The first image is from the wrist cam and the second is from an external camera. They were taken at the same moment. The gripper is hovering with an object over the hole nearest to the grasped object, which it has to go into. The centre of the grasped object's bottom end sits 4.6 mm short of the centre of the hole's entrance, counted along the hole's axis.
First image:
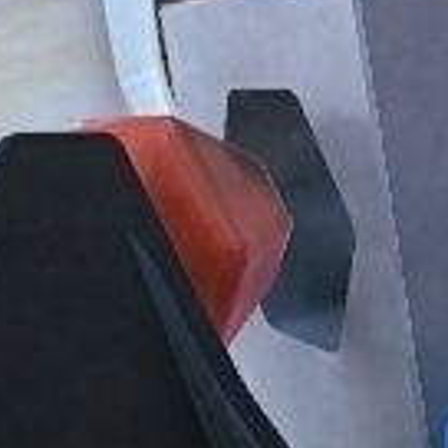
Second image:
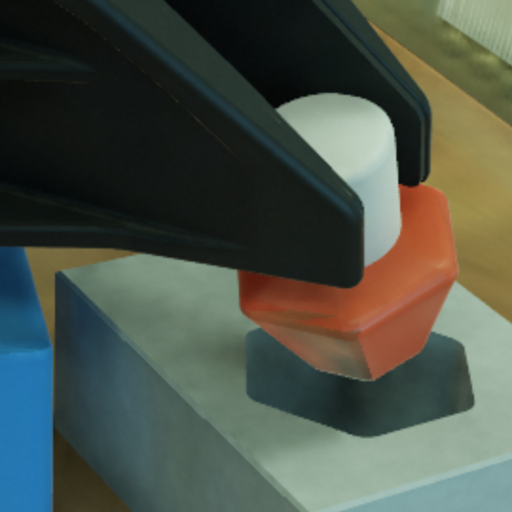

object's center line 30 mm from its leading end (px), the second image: (320, 151)
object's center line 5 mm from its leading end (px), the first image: (207, 228)
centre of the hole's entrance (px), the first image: (280, 216)
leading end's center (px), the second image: (366, 338)
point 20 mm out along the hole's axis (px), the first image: (110, 260)
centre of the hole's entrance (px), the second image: (358, 369)
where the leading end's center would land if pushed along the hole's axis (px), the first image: (278, 210)
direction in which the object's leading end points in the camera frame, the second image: [0.13, 0.68, 0.72]
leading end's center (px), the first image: (240, 220)
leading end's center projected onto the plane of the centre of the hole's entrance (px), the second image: (363, 370)
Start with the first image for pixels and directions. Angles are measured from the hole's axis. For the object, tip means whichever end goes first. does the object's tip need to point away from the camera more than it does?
no
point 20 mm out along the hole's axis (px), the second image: (371, 225)
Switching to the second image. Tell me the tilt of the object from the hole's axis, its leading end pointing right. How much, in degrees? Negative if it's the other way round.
+14
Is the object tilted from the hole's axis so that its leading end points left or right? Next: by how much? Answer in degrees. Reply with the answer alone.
right, 14°
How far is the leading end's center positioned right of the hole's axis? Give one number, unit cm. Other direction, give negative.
+0.06
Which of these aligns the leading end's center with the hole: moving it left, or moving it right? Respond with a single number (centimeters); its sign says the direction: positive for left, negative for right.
+0.06
